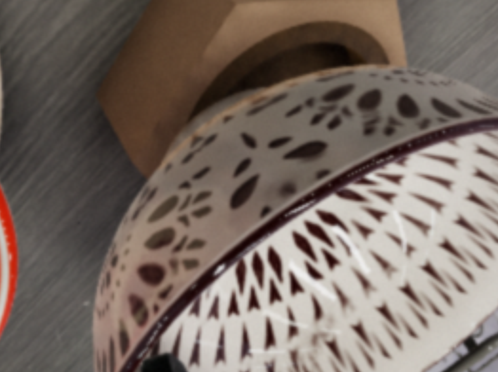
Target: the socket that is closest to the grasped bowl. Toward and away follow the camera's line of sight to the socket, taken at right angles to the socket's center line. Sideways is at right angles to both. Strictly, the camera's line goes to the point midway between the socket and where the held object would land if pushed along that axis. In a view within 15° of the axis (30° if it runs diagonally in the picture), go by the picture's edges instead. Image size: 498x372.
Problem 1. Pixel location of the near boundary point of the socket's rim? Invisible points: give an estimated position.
(251, 69)

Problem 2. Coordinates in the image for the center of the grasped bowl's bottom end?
(240, 161)

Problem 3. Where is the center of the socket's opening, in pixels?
(293, 129)

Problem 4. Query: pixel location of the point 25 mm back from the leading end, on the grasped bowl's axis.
(287, 225)

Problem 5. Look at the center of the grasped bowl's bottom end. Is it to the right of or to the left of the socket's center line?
left

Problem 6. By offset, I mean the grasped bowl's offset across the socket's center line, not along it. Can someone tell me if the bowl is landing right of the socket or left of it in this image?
It's landing left of it.

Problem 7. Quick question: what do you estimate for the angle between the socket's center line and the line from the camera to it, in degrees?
52°

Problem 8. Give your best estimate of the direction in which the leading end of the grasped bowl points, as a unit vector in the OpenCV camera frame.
[-0.40, -0.76, 0.52]

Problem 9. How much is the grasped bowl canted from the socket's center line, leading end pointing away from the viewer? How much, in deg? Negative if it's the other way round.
1

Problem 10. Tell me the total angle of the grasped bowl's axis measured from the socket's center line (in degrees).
1°
